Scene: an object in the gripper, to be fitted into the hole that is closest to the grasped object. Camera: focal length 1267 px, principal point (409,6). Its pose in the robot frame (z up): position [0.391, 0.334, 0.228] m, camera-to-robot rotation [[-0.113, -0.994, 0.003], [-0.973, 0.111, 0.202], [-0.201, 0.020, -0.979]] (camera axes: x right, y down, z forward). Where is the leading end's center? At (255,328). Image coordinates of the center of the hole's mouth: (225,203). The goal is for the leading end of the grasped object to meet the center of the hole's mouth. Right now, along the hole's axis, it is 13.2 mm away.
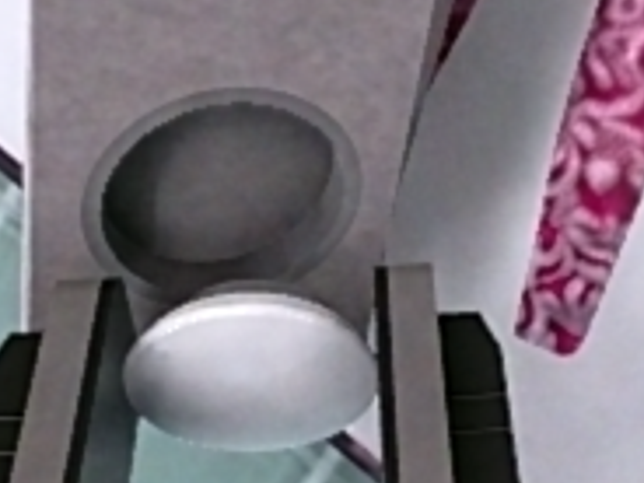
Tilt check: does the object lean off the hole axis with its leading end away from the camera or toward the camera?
toward
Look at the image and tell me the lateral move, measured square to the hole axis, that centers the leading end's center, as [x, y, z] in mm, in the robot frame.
[7.2, -1.0, 4.7]
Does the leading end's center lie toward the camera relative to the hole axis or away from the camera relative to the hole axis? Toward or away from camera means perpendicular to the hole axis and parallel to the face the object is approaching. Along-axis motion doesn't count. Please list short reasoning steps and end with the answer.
Leading end at (255,328), hole at (225,203)
Gap along the axis ≈ 13.2 mm
Pushed straight in, it lands at (237,253)
Its miss has a component of 51.6 px away from the camera
Scale that way ≈ 5.97 px/mm
Offset = 51.6 / 5.97 = 8.6 mm
Final answer: away
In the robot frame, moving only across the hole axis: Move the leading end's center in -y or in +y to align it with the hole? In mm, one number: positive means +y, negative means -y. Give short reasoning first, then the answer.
Move right ≈ 0.0 mm, along [0.12, -0.92, -0.37]
Move away from the camera ≈ -8.6 mm, along [-0.83, 0.11, -0.54]
y: 0.0 × -0.92 + -8.6 × 0.11 = -0.9 mm
Final answer: -0.9
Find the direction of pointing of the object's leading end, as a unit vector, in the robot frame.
[0.67, 0.13, -0.73]
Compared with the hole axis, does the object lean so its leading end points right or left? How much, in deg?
right, 13°
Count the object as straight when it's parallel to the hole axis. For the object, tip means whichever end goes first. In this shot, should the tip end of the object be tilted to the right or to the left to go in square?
It should be tilted to the left.
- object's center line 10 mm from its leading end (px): (251,404)
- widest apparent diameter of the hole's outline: 249 px
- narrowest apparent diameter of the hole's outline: 186 px
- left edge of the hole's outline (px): (103,234)
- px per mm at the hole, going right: 8.2
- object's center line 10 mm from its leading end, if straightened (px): (270,392)
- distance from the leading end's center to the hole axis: 8.6 mm
